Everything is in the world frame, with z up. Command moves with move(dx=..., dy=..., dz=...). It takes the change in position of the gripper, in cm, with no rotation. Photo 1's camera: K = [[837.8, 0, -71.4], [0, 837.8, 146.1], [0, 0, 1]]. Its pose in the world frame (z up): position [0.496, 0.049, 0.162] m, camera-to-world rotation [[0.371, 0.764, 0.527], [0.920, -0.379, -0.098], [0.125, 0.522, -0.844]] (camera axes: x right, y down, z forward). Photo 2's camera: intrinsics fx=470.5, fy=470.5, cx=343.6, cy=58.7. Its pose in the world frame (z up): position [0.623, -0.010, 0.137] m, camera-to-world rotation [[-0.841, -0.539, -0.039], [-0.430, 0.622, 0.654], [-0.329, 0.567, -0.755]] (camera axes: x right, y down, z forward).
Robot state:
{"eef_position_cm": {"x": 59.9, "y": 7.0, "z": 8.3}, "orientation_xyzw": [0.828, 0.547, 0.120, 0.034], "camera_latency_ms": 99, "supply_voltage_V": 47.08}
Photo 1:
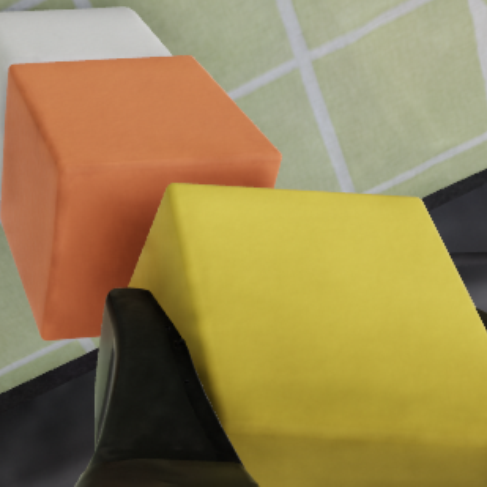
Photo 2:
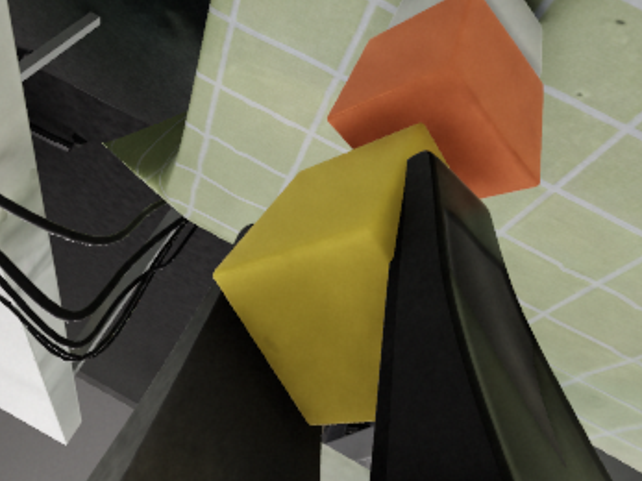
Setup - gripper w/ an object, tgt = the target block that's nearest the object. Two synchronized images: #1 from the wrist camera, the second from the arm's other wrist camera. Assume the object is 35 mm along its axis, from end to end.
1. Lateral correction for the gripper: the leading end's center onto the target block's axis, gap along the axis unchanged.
move(dx=0.1, dy=-1.2, dz=0.0)
